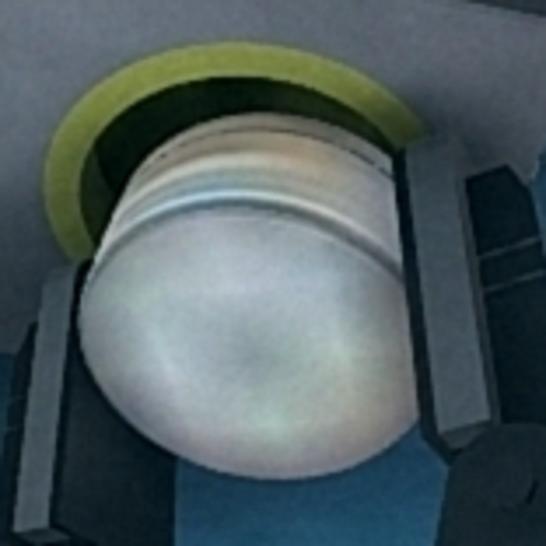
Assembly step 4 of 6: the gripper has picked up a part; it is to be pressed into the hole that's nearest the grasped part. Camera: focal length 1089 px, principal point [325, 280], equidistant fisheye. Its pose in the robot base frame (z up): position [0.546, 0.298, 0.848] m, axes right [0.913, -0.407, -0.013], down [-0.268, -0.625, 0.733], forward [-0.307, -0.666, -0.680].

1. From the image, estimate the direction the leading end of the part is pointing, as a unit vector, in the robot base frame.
[0.01, -0.19, -0.98]
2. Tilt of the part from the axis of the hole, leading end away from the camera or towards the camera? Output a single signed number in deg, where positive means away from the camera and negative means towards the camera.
9
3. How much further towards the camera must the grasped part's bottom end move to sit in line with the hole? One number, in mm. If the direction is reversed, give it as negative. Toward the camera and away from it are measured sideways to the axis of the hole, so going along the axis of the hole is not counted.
3.2
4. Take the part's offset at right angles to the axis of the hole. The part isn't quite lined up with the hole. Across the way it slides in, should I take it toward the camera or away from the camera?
toward
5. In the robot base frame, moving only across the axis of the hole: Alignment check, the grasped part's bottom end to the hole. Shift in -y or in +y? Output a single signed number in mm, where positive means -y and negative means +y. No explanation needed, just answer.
-4.9
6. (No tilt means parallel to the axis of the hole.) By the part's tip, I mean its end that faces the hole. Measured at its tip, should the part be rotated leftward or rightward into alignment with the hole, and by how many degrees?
Leftward, 6°
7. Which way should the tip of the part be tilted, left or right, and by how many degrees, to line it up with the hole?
Left, 6 degrees
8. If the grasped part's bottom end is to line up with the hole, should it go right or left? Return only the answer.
Left
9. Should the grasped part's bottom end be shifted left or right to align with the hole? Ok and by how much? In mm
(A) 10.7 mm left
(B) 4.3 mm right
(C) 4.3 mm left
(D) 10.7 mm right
C
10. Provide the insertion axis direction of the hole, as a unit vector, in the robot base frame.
[0.00, 0.00, -1.00]
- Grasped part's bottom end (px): [276, 259]
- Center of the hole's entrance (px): [245, 211]
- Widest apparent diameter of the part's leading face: 330 px
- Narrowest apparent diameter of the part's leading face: 264 px
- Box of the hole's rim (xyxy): [78, 77, 414, 321]
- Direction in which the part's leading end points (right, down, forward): [0.10, -0.60, 0.79]
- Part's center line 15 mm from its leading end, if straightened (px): [271, 354]
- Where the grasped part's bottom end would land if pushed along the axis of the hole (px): [278, 232]
